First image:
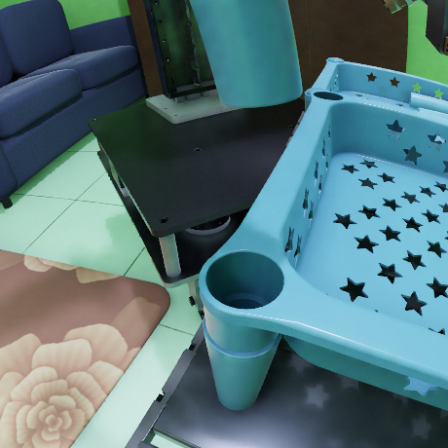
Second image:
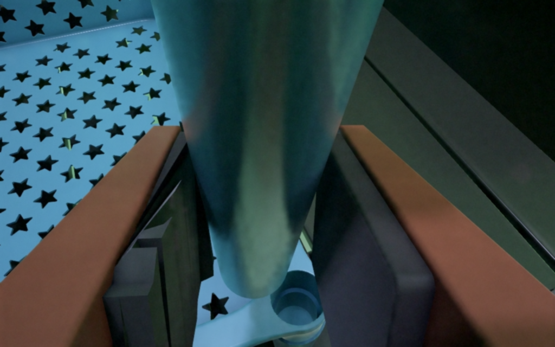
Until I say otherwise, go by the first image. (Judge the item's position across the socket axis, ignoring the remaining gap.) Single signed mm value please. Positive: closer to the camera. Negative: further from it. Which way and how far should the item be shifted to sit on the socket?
14.0
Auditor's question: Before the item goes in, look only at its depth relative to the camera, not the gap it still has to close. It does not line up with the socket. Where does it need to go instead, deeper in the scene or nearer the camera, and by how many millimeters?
Nearer the camera, 14.0 mm
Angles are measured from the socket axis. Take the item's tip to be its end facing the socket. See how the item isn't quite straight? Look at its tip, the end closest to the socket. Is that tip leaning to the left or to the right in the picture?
Right
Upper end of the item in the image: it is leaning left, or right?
left
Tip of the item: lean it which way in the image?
Left
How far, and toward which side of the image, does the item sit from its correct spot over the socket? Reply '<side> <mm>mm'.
right 4.1mm
